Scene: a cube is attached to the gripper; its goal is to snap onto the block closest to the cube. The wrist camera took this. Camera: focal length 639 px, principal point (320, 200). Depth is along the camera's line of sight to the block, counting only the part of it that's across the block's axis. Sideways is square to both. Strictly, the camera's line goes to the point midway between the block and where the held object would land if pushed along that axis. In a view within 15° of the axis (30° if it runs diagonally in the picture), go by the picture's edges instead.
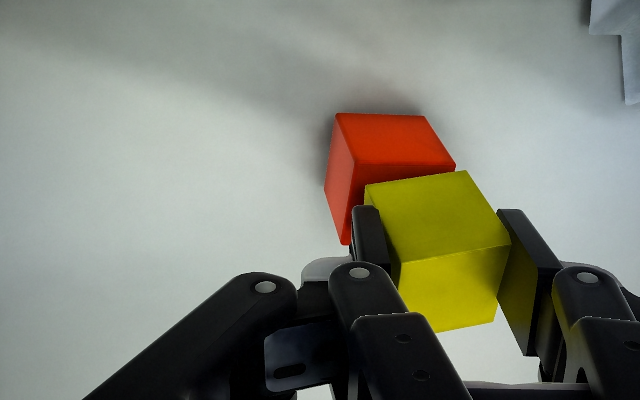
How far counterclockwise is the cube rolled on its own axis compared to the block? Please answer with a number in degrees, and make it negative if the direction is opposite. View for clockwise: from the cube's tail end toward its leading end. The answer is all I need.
8

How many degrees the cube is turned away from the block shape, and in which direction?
8° counterclockwise

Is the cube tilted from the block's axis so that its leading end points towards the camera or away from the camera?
towards

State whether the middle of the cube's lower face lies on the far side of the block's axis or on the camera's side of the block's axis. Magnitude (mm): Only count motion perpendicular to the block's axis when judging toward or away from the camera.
far side, 3.1 mm

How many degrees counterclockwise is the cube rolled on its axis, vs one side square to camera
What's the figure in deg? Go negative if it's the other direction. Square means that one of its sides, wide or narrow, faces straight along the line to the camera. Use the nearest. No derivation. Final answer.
-25
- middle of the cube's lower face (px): (410, 217)
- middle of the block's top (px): (398, 207)
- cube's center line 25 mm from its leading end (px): (443, 281)
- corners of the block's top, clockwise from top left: (356, 162), (458, 163), (435, 246), (340, 248)
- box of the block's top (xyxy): [340, 162, 458, 248]
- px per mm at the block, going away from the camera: 2.7
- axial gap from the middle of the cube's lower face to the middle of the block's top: 3.0 mm
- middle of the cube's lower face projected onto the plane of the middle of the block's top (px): (407, 211)
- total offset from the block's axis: 3.7 mm
